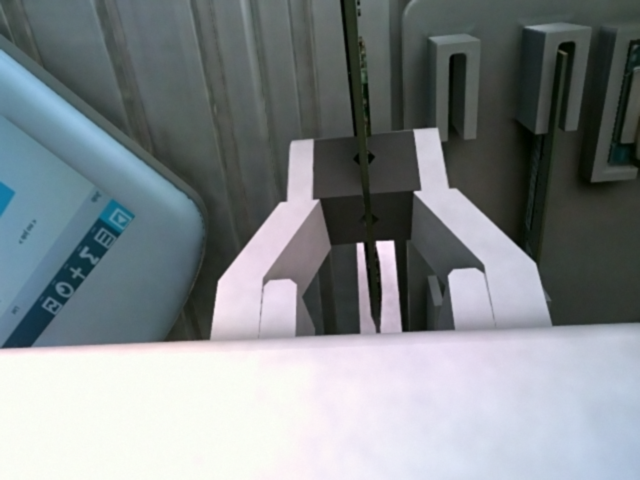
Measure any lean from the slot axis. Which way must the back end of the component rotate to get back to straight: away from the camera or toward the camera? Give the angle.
Toward the camera, 5°
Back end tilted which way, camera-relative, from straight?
Away from the camera.
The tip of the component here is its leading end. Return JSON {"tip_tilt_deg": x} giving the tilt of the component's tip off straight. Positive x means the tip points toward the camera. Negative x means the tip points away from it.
{"tip_tilt_deg": 5}
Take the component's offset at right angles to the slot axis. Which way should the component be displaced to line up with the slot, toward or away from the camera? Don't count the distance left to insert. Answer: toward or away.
away
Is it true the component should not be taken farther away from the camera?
No
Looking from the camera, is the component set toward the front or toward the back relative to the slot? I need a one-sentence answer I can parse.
It is set toward the front.
